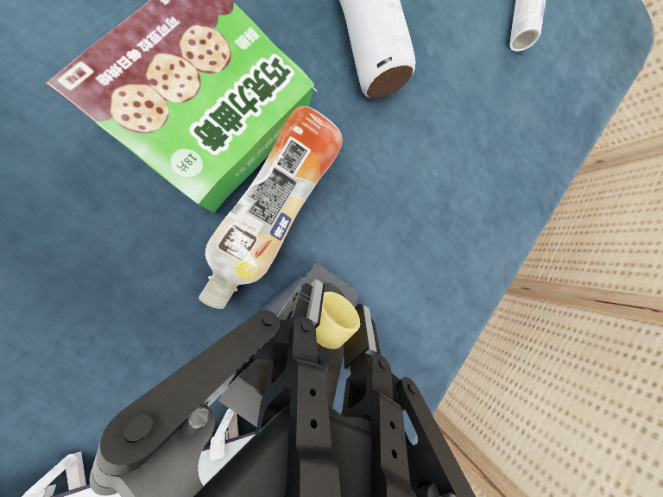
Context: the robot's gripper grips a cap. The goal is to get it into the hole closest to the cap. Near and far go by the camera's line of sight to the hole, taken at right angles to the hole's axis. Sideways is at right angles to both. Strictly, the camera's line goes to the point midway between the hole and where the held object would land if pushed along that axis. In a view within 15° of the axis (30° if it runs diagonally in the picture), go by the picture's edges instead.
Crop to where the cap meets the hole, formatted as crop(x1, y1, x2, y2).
crop(260, 300, 370, 410)
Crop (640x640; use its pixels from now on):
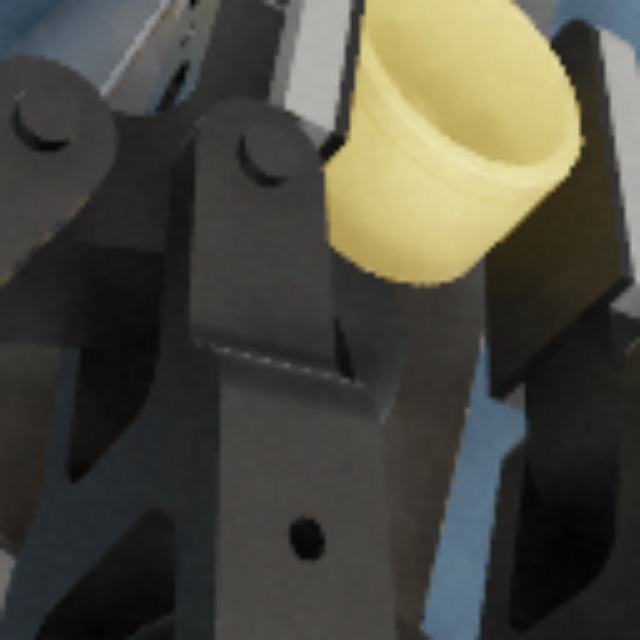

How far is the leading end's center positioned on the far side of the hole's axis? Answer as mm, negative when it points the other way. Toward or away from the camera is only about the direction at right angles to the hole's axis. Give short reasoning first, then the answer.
Leading end at [374, 164], hole at [291, 309]
Gap along the axis ≈ 19.5 mm
Pushed straight in, it lands at [287, 254]
Its miss has a component of 31.6 px away from the camera
Scale that way ≈ 6.74 px/mm
Offset = 31.6 / 6.74 = 4.7 mm
Answer: 4.7

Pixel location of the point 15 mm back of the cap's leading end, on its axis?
[448, 79]

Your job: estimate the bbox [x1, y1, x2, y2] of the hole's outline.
[170, 184, 404, 454]

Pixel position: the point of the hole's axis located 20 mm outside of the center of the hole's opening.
[384, 215]

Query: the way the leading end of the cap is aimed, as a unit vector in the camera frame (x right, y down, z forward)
[-0.55, 0.75, 0.38]
